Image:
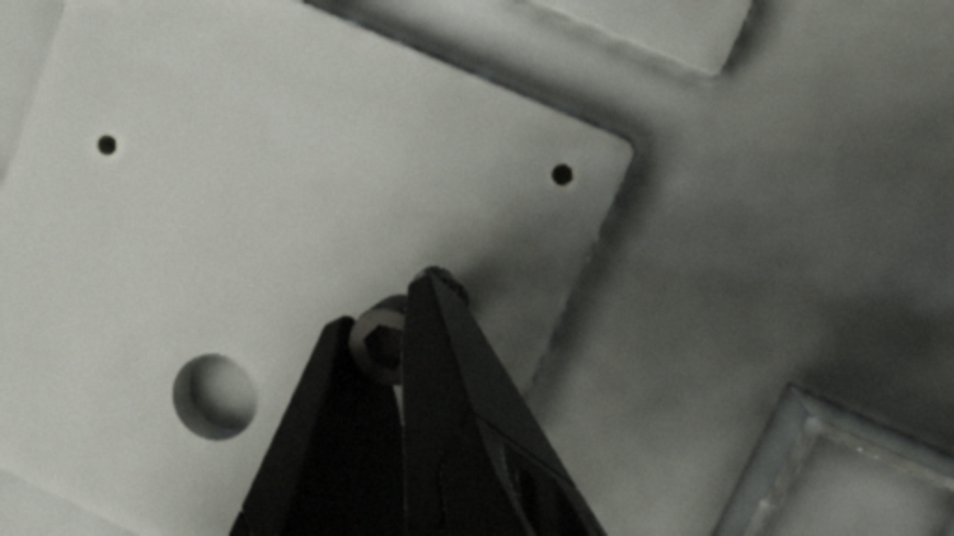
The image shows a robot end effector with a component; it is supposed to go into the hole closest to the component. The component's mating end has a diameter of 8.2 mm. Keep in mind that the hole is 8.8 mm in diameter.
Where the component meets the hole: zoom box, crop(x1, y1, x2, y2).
crop(350, 220, 540, 410)
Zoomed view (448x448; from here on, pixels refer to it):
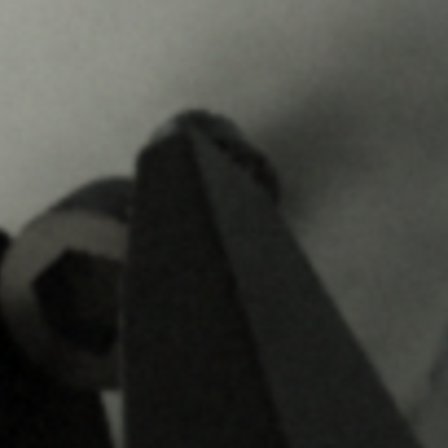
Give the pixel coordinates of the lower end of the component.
[229, 186]
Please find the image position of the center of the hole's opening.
[200, 167]
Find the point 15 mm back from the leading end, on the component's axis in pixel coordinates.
[157, 243]
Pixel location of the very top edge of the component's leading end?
[226, 134]
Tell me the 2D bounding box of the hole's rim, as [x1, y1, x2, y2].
[145, 111, 255, 222]
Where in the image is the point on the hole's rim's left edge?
[144, 166]
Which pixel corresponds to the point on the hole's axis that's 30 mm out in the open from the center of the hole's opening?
[117, 231]
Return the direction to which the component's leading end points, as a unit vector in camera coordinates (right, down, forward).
[0.31, -0.24, 0.92]
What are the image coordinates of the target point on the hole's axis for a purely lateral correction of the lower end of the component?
[192, 173]
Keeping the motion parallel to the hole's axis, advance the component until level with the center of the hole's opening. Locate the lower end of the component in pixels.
[236, 180]
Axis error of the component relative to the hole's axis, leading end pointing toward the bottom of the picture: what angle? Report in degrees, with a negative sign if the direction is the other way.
-7
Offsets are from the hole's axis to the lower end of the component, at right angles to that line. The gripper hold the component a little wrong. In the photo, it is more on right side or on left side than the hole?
Right side
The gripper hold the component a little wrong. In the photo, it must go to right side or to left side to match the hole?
Left side
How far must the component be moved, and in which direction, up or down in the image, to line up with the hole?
1.0 mm up
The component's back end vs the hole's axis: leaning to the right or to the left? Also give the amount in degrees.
10 deg left
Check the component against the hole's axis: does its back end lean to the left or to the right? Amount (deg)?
10 deg left
